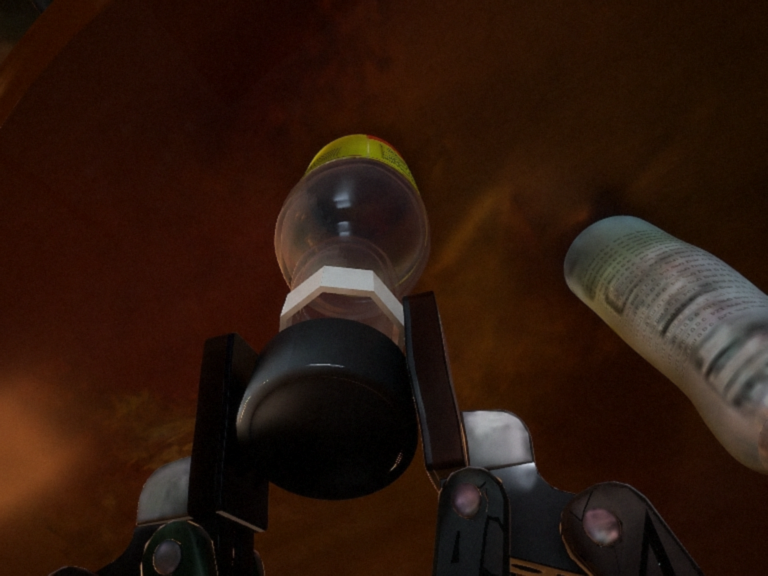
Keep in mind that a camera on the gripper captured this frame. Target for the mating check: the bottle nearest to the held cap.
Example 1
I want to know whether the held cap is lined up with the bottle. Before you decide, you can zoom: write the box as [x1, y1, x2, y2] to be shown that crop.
[150, 240, 470, 560]
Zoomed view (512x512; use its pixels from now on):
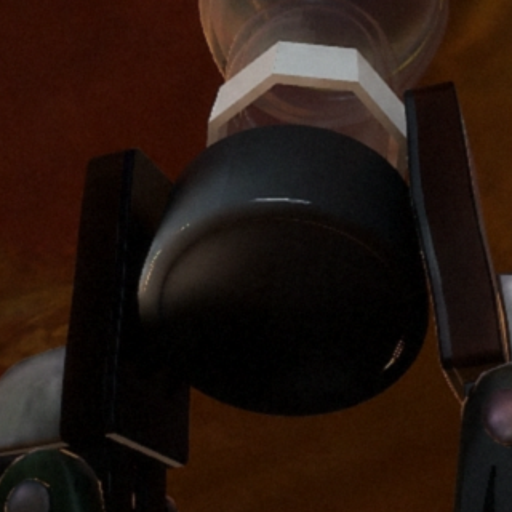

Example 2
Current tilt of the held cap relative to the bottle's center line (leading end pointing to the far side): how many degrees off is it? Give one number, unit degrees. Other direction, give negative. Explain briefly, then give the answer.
If it were straight, the held cap would be seen about 30° from end-on
It's seen about 39° from end-on
Its back end leans 39 - 30 = 9° to the far side, so its leading end points to the near side
Answer: -9

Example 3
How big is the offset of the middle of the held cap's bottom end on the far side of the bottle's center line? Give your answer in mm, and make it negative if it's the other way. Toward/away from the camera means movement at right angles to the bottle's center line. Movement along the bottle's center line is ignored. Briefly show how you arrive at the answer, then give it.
Leading end at [294, 229], bottle at [304, 170]
Gap along the axis ≈ 4.7 mm
Pushed straight on, it lands at [295, 212]
Its miss has a component of 42.4 px to the far side
Scale that way ≈ 6.32 px/mm
Offset = 42.4 / 6.32 = 6.7 mm
Answer: +6.7

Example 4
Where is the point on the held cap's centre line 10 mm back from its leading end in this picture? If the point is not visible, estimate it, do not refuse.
[288, 278]

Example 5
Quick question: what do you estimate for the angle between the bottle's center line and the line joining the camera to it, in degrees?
27 degrees

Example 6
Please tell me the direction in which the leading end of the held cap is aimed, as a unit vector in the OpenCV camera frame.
[0.00, -0.49, 0.87]
